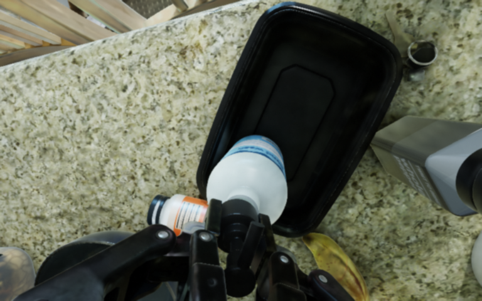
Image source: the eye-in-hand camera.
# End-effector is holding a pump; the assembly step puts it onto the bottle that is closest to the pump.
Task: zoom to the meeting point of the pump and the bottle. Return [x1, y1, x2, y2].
[160, 170, 290, 300]
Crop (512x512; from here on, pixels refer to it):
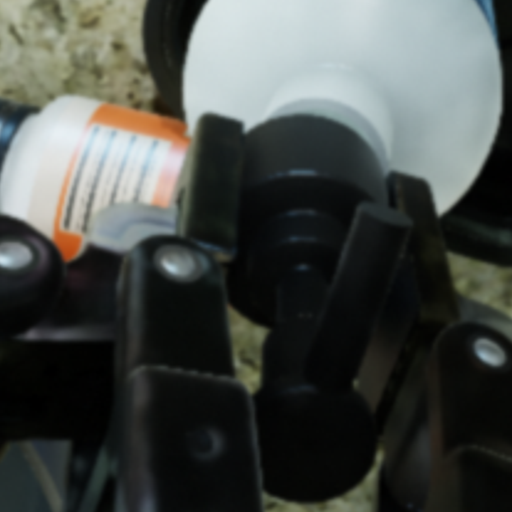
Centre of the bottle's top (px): (318, 163)
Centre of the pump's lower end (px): (301, 188)
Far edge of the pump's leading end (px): (279, 259)
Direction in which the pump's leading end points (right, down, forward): [-0.03, -0.28, 0.96]
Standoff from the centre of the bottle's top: 9.0 mm
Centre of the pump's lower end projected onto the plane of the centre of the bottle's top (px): (308, 165)
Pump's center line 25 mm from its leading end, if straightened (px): (276, 268)
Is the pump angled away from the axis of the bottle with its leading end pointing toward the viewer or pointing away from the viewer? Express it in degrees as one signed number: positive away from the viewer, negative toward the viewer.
-3
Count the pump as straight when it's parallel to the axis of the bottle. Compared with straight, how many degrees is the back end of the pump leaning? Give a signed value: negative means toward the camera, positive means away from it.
+3°
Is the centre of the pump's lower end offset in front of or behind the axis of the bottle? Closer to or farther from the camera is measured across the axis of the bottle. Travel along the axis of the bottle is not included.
Behind
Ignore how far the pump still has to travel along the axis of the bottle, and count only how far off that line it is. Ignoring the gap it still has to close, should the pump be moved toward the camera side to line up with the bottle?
Yes
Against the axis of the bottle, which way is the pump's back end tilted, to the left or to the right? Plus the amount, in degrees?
Right, 10°
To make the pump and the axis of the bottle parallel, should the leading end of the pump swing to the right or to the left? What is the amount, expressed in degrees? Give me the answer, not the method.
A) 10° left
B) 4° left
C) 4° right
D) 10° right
D
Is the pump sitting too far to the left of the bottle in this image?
Yes
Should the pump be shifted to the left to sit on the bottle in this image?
No
